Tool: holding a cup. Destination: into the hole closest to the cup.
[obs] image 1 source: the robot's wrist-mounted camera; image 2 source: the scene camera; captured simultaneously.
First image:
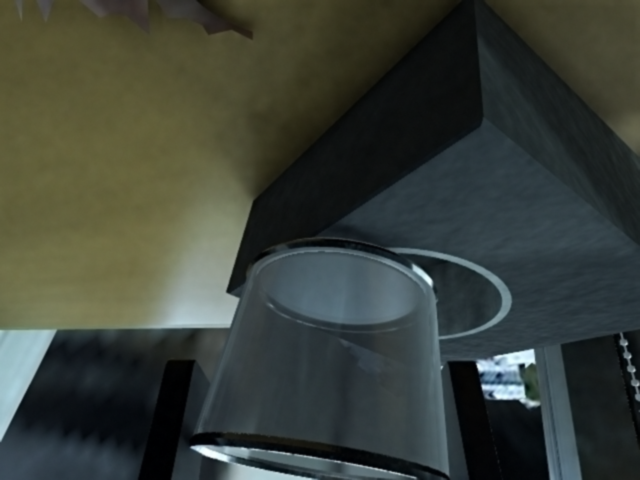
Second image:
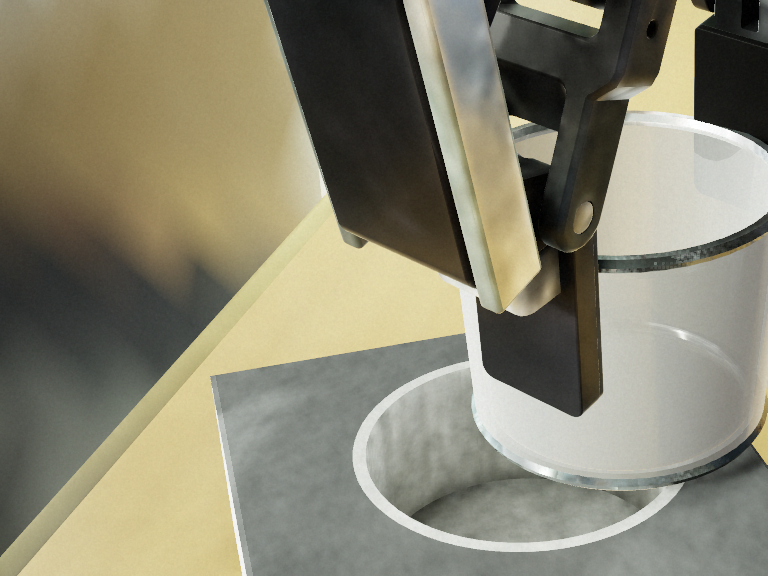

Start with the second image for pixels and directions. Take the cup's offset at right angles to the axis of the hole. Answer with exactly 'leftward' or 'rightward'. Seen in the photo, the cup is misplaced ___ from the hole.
rightward

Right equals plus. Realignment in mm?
-19.0 mm

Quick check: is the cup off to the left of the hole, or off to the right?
It's off to the right.

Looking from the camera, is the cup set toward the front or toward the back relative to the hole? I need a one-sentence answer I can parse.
It is set toward the back.

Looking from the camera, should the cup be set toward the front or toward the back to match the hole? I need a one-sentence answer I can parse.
It should be set toward the front.

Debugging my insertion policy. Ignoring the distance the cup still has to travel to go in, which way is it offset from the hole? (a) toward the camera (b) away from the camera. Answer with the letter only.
b
